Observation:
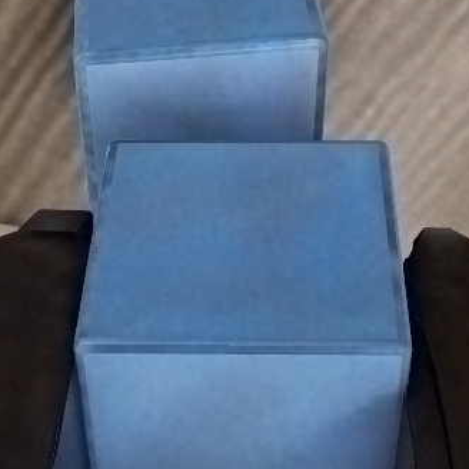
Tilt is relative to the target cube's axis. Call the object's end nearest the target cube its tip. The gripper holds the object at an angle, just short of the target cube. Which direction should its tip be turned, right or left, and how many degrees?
Left, 6.8 degrees
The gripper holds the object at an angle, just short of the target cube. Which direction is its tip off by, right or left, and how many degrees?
Right, 6.8 degrees
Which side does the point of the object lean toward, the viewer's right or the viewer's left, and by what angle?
The viewer's right, 6.8°
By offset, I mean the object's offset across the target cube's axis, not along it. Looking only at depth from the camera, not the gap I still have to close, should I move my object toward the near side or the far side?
Toward the near side.
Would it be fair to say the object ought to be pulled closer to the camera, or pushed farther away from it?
pulled
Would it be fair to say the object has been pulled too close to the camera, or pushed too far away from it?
pushed
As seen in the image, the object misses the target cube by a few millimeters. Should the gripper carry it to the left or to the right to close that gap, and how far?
To the left, 3.7 mm
